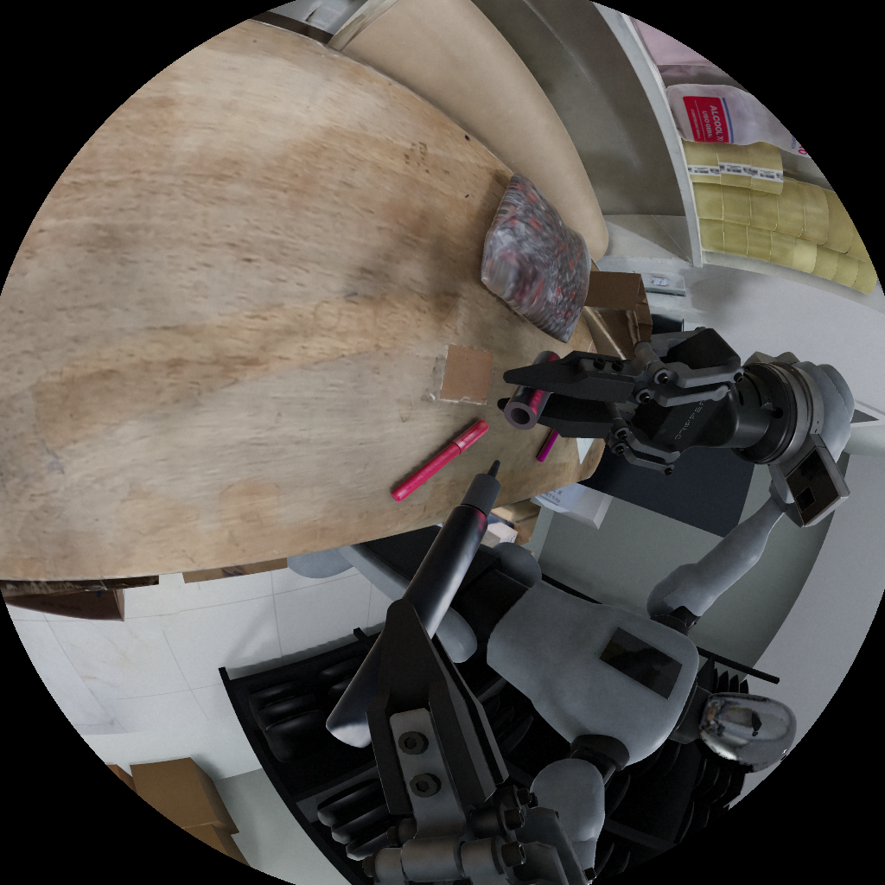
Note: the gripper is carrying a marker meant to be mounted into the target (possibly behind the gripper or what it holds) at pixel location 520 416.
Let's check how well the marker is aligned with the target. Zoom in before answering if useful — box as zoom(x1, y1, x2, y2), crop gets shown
zoom(430, 380, 570, 520)
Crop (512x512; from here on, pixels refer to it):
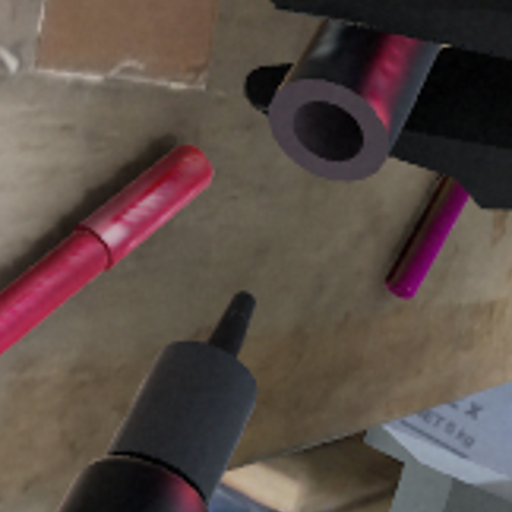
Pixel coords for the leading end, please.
(245, 298)
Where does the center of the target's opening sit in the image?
(327, 131)
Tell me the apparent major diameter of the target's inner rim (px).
76
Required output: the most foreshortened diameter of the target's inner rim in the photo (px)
54
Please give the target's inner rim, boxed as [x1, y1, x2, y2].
[292, 100, 363, 161]
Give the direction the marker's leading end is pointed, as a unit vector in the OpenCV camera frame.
[0.44, -0.65, 0.62]
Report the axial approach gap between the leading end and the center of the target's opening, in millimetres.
20.5
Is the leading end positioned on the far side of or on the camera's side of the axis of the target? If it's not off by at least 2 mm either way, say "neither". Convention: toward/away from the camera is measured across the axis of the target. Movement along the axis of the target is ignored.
Far side
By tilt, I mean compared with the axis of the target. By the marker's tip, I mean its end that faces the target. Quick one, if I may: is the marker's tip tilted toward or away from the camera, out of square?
Away
